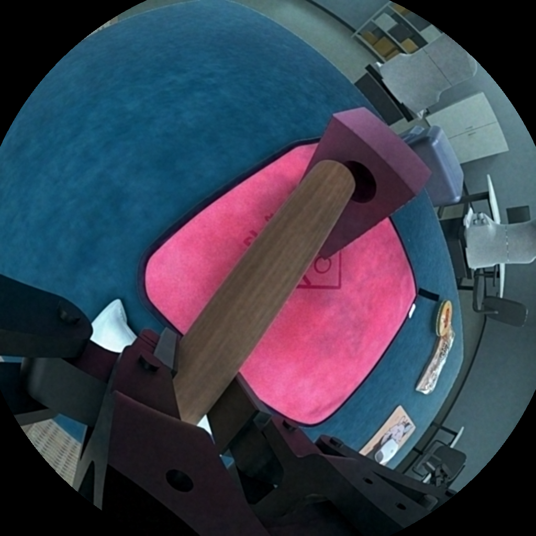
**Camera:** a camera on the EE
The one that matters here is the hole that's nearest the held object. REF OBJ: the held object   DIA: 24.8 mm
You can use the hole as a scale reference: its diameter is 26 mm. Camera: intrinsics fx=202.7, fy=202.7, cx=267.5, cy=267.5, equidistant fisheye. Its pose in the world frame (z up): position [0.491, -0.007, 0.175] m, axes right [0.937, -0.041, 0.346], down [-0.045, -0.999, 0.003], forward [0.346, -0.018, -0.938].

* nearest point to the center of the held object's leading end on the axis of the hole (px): (349, 187)
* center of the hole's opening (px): (355, 182)
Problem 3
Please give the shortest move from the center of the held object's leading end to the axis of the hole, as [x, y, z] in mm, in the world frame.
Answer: [4.8, -6.7, 4.9]
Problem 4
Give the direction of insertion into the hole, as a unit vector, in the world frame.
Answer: [0.81, 0.58, 0.00]
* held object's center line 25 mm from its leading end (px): (314, 206)
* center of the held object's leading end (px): (335, 177)
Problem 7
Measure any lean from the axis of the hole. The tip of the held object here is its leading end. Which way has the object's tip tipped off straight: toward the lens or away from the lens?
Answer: Away from the lens, by 1.8°.
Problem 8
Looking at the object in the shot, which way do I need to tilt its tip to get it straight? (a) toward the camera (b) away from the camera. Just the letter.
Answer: a
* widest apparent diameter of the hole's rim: 47 px
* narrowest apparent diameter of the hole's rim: 34 px
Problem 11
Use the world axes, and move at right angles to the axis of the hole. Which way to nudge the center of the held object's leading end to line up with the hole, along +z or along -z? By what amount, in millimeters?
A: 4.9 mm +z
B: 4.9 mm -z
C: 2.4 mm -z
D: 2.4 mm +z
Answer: A
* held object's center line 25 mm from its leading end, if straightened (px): (305, 197)
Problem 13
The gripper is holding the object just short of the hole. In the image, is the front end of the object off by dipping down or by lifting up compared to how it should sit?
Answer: up
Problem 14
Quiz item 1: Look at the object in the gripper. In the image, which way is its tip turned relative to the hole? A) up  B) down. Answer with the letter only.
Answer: A
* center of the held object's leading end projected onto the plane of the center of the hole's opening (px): (342, 172)
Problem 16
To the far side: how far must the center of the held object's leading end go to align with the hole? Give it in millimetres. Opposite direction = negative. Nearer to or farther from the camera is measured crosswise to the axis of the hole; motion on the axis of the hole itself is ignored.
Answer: -4.1
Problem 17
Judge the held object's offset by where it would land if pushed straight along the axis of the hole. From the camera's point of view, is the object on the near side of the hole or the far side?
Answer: The far side.
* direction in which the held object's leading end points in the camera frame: [0.56, -0.79, 0.26]
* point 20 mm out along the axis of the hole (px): (335, 197)
